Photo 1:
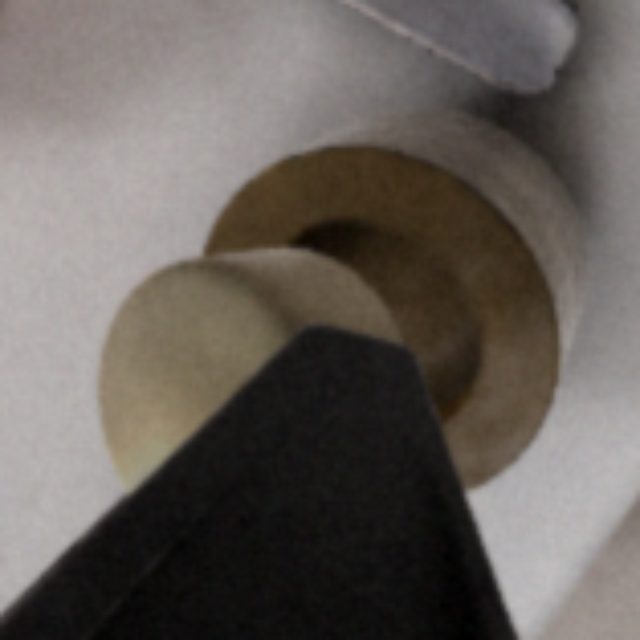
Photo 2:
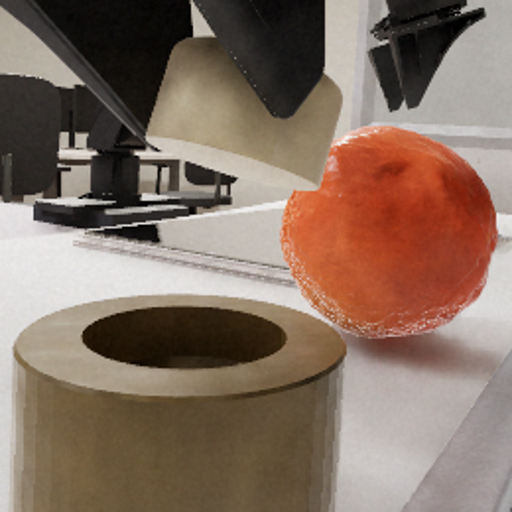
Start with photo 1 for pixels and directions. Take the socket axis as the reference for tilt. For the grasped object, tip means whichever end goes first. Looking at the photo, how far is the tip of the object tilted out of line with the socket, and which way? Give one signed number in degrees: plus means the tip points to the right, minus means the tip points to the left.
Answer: 11°

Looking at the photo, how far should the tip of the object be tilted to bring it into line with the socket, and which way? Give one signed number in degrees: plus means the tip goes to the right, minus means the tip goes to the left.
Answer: -11°

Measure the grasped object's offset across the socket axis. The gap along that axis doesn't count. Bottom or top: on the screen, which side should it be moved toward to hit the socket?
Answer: bottom

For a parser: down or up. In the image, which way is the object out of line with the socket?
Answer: up

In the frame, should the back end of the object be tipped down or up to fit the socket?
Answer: down

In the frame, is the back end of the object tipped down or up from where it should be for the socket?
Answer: up

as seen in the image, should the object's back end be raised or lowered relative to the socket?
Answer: it should be lowered.

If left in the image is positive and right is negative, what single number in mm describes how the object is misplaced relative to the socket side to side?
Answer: -2.0 mm
